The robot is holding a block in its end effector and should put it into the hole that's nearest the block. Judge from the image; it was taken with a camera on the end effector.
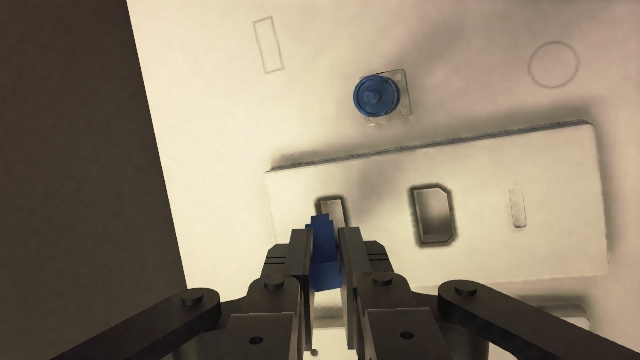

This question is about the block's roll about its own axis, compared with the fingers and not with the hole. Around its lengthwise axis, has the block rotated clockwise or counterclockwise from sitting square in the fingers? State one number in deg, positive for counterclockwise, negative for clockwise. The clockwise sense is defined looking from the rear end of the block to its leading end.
11.2

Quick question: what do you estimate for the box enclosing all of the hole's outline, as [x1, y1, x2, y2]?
[319, 199, 349, 251]

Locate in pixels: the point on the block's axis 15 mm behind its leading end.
(325, 258)

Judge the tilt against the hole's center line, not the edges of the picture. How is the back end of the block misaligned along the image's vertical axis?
Tilted down

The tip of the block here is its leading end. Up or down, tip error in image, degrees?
Up 11.1°

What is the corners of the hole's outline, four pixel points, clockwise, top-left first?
(319, 202), (341, 199), (349, 250), (327, 251)

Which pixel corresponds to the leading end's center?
(325, 236)

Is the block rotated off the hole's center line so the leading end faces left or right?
left

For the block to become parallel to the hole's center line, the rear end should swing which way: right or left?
left

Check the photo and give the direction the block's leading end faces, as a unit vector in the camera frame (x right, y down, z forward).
[0.00, -0.35, 0.94]

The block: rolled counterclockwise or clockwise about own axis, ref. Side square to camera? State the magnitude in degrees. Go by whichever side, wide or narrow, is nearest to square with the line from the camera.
11.3° counterclockwise

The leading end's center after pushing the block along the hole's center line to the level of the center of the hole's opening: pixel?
(334, 227)

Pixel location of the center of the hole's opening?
(334, 226)

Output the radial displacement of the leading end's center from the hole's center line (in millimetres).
0
